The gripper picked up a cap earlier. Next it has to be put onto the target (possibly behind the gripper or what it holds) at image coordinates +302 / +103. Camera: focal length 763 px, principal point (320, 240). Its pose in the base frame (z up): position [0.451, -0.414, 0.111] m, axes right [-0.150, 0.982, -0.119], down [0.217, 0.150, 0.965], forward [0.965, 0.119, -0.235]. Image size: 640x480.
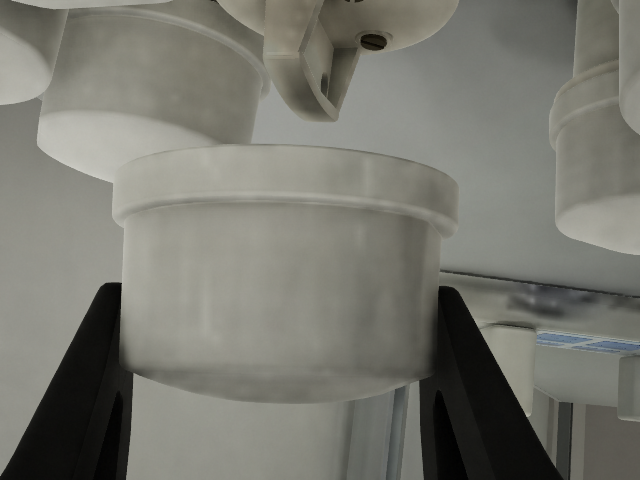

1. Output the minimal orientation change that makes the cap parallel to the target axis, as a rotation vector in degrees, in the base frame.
[6, -4, 0]

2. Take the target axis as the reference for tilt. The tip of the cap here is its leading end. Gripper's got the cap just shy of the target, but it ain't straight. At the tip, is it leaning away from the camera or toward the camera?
Toward

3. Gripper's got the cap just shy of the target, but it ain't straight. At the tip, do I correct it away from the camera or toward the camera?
Away

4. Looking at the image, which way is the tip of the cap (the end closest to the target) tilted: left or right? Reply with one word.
left

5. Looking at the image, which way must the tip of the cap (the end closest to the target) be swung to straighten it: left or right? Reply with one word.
right

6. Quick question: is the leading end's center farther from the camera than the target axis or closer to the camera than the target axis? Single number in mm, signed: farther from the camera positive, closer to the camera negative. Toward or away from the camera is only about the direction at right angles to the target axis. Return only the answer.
-5.7

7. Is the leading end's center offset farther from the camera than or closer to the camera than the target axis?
closer

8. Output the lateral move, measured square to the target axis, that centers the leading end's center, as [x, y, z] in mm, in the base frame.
[5.7, 0.8, 0.0]

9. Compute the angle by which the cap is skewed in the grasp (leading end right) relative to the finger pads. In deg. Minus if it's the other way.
1

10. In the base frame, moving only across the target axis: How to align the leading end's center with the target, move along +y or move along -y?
+y

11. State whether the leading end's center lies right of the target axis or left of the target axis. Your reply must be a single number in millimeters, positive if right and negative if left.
-0.4
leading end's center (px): (288, 189)
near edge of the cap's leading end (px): (295, 142)
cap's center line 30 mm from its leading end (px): (280, 393)
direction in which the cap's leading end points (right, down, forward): [0.03, -0.99, 0.15]
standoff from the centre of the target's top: 16.5 mm
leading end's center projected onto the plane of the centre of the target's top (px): (301, 88)
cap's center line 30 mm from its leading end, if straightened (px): (260, 391)
